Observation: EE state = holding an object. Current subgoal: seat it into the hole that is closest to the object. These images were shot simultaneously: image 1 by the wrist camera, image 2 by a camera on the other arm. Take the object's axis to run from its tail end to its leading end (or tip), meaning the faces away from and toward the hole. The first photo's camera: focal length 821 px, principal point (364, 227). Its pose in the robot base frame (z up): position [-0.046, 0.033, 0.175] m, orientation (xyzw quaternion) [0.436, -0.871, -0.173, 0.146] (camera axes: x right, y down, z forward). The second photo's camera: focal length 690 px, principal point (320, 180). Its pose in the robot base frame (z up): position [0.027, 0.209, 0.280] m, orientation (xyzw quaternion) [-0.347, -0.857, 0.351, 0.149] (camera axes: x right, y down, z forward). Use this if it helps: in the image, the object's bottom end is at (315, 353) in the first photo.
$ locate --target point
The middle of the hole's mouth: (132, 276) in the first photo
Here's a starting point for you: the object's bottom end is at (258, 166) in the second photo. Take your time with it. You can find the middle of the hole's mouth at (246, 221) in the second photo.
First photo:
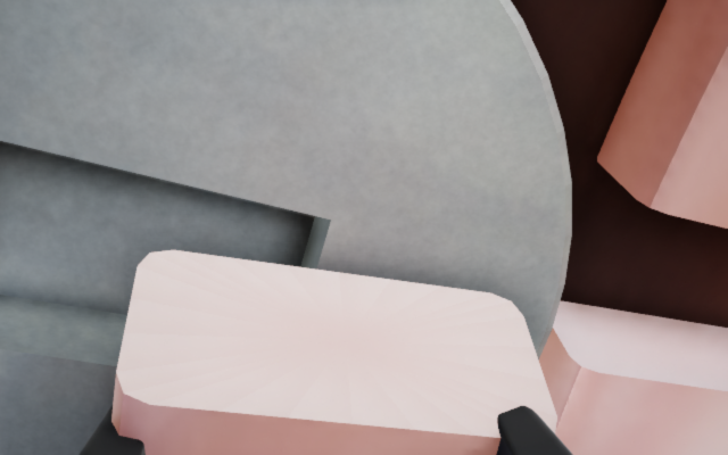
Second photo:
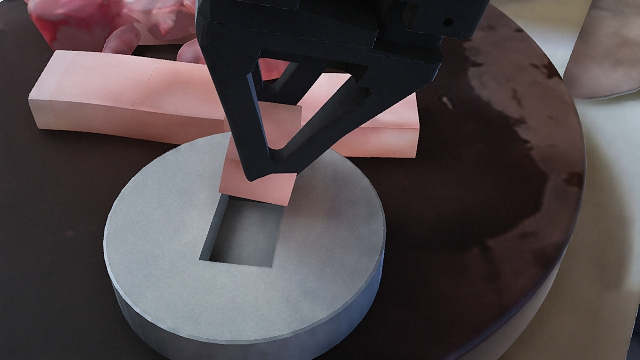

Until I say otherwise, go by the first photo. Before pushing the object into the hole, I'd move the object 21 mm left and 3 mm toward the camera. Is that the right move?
Not yet. Swing the object's tail end 13° toward the camera, pivoting on its leading end. Twist it 4° clockwise, as seen from its tail end. Then make that move, and slide it straight in.
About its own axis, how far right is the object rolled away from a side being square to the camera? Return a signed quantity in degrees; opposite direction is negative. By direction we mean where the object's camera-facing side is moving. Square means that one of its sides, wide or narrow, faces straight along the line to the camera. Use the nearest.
+13
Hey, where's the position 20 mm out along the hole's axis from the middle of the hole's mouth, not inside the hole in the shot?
(99, 383)
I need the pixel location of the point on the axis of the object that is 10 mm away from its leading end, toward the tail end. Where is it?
(319, 427)
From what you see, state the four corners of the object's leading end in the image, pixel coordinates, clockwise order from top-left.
(146, 246), (514, 290), (447, 436), (131, 411)
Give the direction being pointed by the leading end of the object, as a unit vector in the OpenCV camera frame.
[-0.08, -0.62, 0.78]
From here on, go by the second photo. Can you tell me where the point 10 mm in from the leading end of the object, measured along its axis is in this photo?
(262, 146)
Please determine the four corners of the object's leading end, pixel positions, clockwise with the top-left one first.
(232, 127), (293, 140), (286, 208), (217, 195)
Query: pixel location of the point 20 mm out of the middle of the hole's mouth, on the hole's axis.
(242, 182)
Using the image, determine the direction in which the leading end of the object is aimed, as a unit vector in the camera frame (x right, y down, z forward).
[-0.24, 0.70, 0.68]
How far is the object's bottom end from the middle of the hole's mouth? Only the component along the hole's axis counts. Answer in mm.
8 mm
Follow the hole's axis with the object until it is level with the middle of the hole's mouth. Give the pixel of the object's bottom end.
(259, 180)
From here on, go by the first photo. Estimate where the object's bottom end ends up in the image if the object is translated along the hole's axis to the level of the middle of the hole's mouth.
(312, 316)
